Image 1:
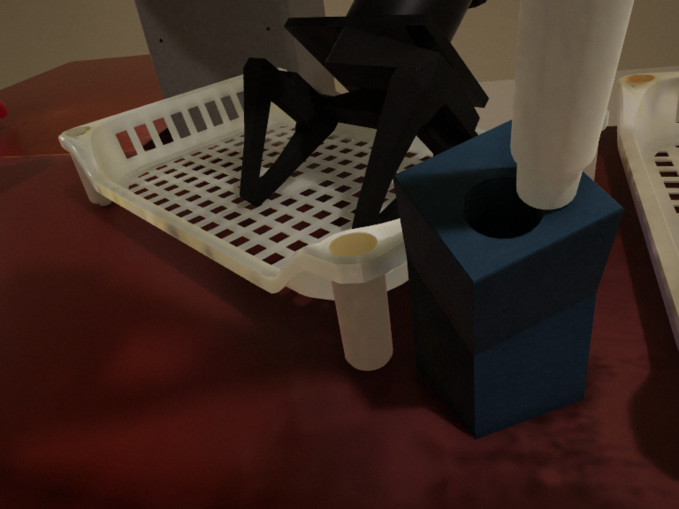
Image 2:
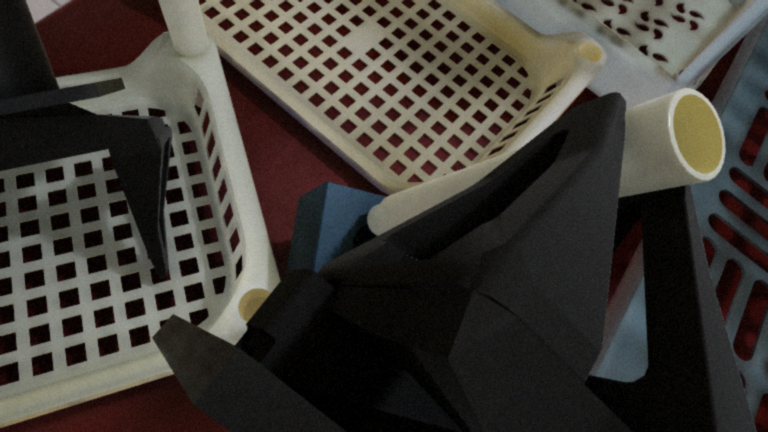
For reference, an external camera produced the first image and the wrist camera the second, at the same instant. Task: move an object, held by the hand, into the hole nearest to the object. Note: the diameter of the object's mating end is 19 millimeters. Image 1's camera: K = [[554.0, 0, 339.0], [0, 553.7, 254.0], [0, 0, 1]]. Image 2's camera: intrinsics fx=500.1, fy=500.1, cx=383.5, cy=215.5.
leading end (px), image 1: (546, 187)
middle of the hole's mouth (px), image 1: (502, 206)
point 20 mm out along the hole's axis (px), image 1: (505, 151)
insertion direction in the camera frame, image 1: [0.20, 0.57, 0.79]
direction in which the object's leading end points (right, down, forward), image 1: [0.20, 0.56, 0.80]
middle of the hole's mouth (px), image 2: (374, 245)
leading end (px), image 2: (381, 220)
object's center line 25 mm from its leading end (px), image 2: (409, 212)
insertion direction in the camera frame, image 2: [-0.46, 0.14, 0.88]
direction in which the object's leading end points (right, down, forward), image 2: [-0.47, 0.13, 0.87]
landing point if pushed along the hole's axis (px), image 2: (380, 220)
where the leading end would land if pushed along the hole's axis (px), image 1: (545, 190)
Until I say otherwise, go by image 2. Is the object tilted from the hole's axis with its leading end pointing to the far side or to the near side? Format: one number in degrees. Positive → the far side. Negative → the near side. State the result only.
-1
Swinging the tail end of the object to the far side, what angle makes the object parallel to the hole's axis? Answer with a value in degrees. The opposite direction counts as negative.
-1
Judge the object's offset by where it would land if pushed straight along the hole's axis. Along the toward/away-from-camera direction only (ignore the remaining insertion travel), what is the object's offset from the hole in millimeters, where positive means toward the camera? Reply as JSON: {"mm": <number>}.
{"mm": -6}
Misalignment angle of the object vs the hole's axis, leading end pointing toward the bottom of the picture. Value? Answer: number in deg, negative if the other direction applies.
0
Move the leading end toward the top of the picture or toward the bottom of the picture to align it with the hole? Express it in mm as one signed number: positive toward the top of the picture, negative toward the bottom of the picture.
-10
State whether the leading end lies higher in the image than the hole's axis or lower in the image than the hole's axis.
higher
